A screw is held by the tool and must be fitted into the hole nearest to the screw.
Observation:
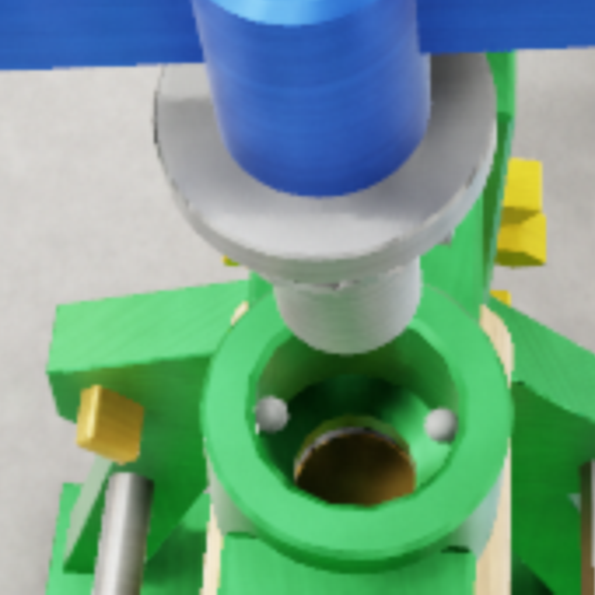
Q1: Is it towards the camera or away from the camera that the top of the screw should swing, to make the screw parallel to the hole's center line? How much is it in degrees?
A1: away, 2 degrees
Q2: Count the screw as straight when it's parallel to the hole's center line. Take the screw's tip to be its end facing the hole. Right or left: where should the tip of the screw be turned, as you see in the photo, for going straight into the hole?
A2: left
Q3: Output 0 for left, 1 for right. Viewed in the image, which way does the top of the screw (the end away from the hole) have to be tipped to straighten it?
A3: 1
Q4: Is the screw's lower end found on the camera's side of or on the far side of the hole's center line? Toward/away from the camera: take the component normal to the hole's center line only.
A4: camera's side
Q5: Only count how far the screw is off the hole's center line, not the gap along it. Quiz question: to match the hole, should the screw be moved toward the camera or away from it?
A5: Away from it
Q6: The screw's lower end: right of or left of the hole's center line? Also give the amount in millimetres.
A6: left, 1 mm
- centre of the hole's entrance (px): (356, 403)
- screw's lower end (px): (349, 293)
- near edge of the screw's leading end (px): (347, 361)
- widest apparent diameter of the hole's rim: 210 px
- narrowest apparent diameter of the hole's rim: 194 px
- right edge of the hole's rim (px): (461, 406)
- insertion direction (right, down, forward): [0.01, 0.60, 0.80]
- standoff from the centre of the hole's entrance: 29 mm
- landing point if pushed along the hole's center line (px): (346, 437)
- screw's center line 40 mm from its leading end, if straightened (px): (355, 11)
